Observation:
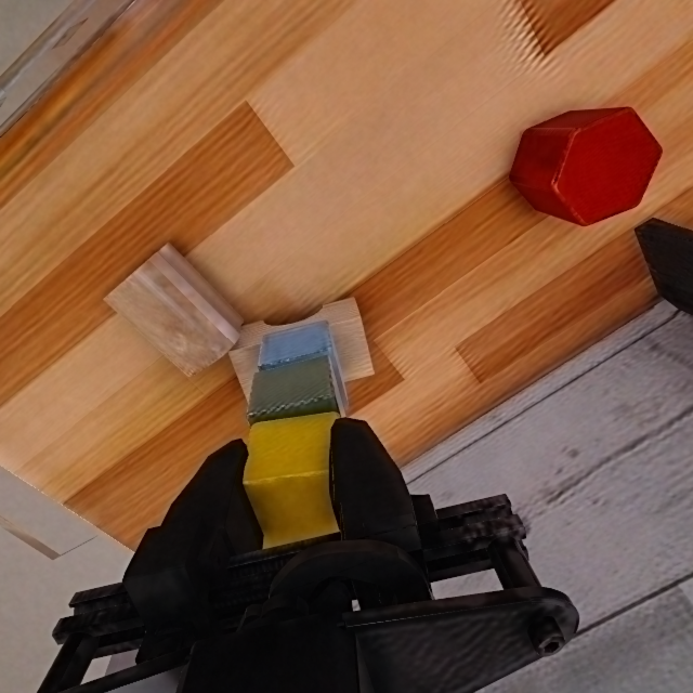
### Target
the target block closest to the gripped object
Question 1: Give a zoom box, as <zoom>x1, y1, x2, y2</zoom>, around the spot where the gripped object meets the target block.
<zoom>210, 350, 400, 540</zoom>
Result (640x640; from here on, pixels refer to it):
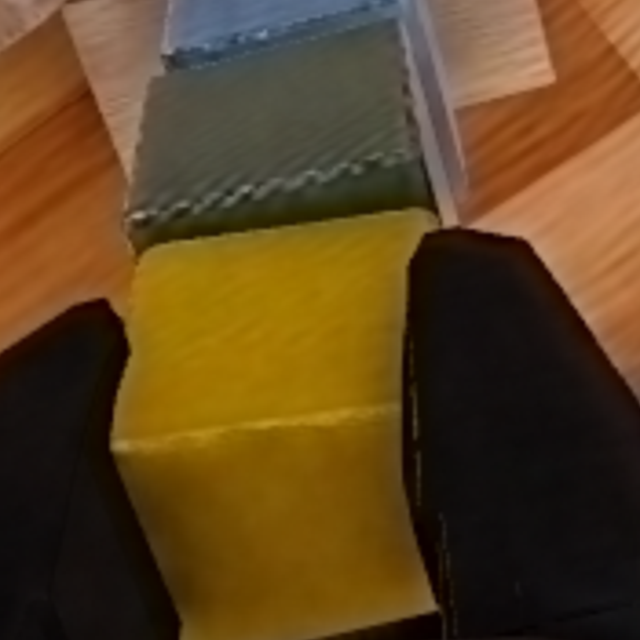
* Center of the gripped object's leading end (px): (311, 343)
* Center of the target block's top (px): (310, 305)
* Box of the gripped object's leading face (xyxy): [139, 201, 469, 476]
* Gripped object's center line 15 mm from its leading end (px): (308, 447)
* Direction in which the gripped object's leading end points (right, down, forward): [-0.07, -0.42, 0.91]
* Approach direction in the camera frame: [-0.10, -0.43, 0.90]
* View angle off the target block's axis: 36.8°
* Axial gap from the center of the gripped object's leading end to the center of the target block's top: 0.0012 m
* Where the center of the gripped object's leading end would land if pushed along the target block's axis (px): (311, 336)

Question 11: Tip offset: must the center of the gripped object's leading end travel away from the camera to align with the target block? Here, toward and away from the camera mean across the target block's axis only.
No

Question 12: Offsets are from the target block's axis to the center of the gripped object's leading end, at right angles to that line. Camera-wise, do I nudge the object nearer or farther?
nearer

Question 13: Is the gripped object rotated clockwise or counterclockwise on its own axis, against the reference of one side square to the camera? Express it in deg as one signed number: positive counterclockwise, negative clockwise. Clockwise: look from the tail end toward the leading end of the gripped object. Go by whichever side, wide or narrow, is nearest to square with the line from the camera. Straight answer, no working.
10.3

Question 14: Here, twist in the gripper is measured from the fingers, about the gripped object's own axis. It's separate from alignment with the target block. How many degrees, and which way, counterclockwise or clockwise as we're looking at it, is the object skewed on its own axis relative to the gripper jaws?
6.3 degrees clockwise

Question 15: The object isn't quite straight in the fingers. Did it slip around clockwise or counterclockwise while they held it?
It slipped around clockwise, 6.3 degrees.

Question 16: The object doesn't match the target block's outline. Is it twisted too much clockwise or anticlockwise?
clockwise

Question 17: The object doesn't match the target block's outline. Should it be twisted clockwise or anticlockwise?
anticlockwise
